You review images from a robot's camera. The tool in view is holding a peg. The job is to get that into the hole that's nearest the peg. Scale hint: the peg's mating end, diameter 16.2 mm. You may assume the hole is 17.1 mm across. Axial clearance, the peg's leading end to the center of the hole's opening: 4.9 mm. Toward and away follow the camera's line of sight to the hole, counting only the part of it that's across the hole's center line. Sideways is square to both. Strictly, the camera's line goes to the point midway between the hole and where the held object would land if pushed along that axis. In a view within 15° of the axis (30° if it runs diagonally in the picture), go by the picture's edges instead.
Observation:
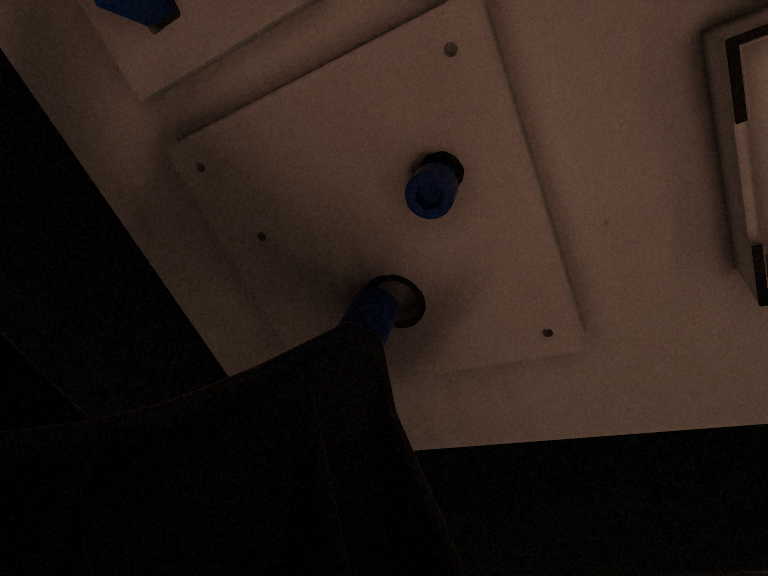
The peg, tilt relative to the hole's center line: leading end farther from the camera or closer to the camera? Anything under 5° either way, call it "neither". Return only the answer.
neither

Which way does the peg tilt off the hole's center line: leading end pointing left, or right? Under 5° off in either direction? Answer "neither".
neither

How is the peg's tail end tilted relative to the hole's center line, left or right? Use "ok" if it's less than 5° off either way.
ok

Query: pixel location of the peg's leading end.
(376, 306)

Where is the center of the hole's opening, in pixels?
(395, 302)

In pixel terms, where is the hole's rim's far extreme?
(385, 319)

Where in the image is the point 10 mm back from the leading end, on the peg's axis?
(367, 322)

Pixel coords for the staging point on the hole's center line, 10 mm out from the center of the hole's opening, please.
(387, 318)

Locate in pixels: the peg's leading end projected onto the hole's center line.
(391, 310)

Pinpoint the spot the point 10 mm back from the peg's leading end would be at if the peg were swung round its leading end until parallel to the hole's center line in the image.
(367, 323)

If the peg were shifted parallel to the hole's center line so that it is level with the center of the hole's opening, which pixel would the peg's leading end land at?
(380, 298)
